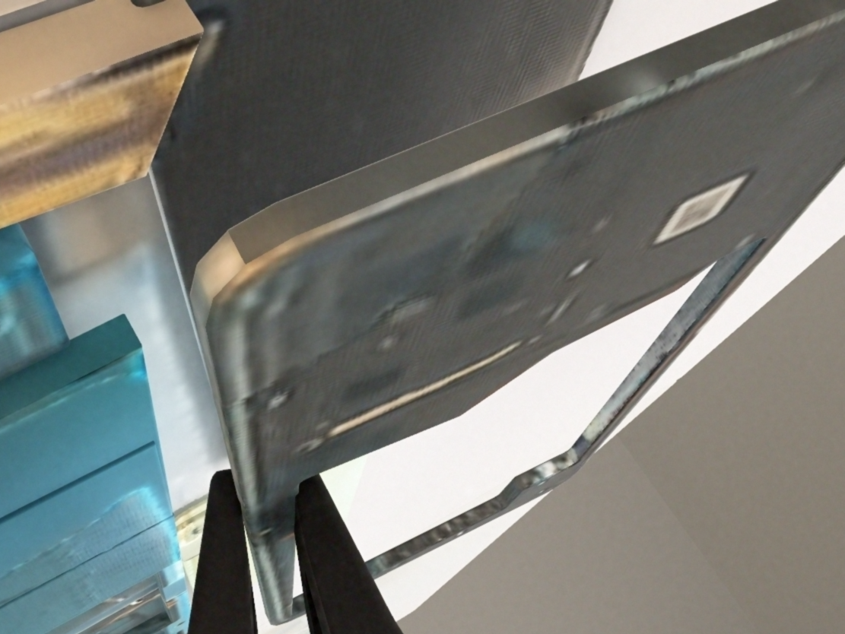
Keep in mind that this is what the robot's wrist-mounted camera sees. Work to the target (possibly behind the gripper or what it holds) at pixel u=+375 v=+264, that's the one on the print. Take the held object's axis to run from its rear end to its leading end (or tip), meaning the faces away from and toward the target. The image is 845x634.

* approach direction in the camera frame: [-0.51, -0.81, 0.29]
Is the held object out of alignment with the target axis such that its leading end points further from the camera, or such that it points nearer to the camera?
further
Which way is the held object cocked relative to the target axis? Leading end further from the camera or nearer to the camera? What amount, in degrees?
4° further
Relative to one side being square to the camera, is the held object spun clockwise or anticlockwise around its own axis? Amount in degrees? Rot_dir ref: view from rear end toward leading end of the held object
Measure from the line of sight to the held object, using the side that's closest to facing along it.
20° clockwise
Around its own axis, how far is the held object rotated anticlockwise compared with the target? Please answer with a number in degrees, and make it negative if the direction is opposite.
0
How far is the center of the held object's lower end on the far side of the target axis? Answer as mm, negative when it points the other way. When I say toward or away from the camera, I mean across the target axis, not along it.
-2.9
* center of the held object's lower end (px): (479, 416)
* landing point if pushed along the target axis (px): (373, 258)
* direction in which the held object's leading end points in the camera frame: [-0.45, -0.82, 0.35]
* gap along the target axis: 33.5 mm
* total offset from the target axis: 2.9 mm
